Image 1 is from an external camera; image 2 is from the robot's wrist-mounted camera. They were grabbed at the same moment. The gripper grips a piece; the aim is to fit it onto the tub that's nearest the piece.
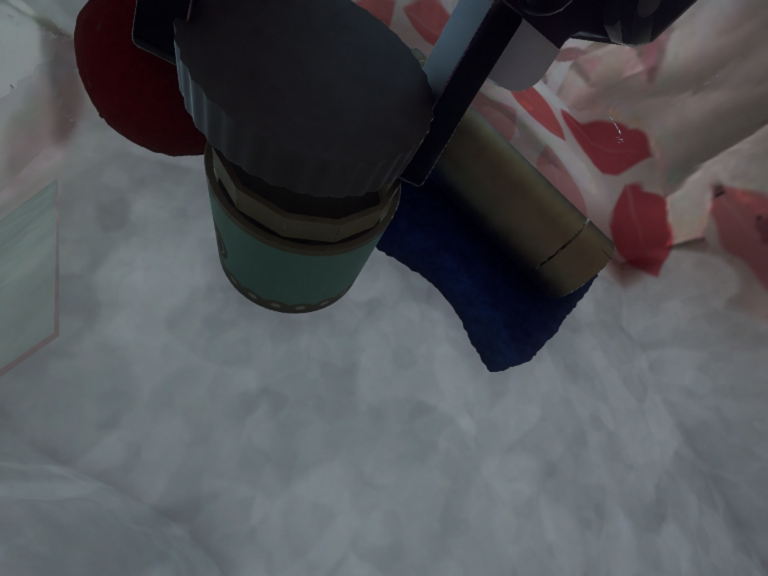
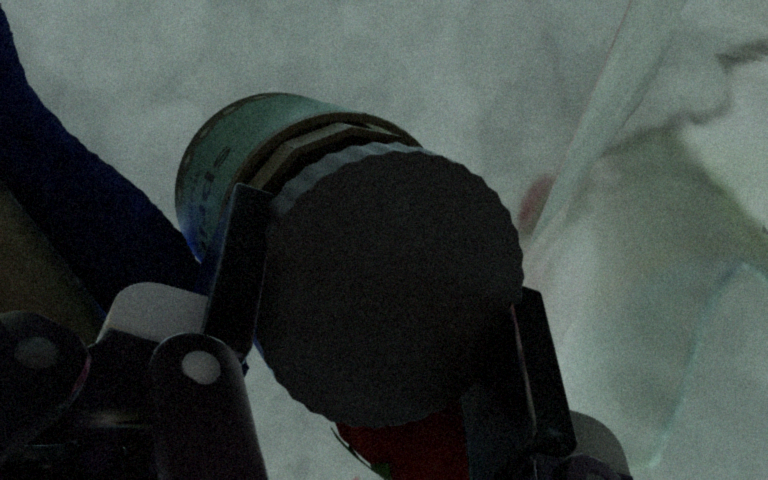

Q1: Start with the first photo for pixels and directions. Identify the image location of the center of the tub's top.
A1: (315, 143)

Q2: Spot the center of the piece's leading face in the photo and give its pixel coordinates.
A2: (310, 102)

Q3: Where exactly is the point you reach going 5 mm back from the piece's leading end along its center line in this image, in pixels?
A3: (315, 82)

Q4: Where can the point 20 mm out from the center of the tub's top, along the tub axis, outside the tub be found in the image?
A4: (332, 62)

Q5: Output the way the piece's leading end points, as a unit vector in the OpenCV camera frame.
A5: [-0.36, 0.40, 0.84]

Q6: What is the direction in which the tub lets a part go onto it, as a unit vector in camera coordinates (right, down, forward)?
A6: [-0.31, 0.39, 0.87]

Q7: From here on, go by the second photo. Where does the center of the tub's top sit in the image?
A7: (356, 243)

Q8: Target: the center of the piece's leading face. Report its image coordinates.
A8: (376, 277)

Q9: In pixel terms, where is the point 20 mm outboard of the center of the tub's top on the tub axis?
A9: (403, 272)

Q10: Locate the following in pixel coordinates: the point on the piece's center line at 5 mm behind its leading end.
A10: (386, 286)

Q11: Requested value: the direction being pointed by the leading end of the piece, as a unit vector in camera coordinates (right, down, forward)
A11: [-0.35, -0.25, 0.90]

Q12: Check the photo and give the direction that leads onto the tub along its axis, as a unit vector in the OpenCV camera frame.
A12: [-0.41, -0.23, 0.88]

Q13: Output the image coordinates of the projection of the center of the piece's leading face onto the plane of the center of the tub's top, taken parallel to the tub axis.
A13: (361, 268)

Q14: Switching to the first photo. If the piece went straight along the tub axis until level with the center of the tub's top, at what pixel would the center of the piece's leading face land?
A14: (306, 127)

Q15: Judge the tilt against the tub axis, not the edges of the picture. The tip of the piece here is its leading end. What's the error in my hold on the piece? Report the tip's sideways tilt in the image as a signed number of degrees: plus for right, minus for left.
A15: -3°

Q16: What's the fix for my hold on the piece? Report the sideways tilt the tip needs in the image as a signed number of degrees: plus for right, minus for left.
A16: 3°

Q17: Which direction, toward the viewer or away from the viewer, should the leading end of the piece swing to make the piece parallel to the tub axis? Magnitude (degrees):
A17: Away, 2°

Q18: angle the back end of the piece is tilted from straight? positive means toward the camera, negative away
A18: -2°

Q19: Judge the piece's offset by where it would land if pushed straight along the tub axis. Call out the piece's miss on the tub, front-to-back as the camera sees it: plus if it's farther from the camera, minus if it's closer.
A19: +4.2 mm

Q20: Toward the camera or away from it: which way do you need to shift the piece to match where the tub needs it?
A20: Toward

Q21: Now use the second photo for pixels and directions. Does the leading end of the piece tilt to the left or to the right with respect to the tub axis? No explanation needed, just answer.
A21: Right

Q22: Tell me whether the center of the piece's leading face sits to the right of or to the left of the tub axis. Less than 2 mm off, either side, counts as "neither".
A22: neither

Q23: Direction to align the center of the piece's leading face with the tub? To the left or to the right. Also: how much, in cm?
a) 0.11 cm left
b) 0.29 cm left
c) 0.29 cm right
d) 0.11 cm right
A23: a
